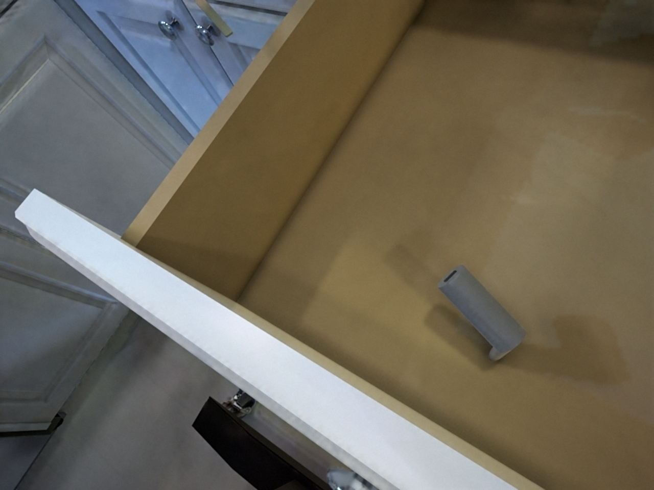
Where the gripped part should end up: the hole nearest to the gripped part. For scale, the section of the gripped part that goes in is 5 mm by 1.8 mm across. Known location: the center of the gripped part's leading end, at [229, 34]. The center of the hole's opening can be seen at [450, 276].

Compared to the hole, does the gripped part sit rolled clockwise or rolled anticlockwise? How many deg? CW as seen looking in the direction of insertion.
Unclear from this view: somewhere between 35° clockwise and 12° anticlockwise. I'd look again from closer, or from another side.

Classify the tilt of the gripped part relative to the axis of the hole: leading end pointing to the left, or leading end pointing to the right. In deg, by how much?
left, 2°

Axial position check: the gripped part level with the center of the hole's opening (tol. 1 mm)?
no
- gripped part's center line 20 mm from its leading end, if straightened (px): [203, 6]

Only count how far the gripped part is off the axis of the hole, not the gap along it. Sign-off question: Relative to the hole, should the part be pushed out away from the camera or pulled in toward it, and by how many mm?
In toward the camera, 4.7 mm
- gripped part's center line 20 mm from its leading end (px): [206, 7]
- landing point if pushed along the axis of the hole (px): [453, 270]
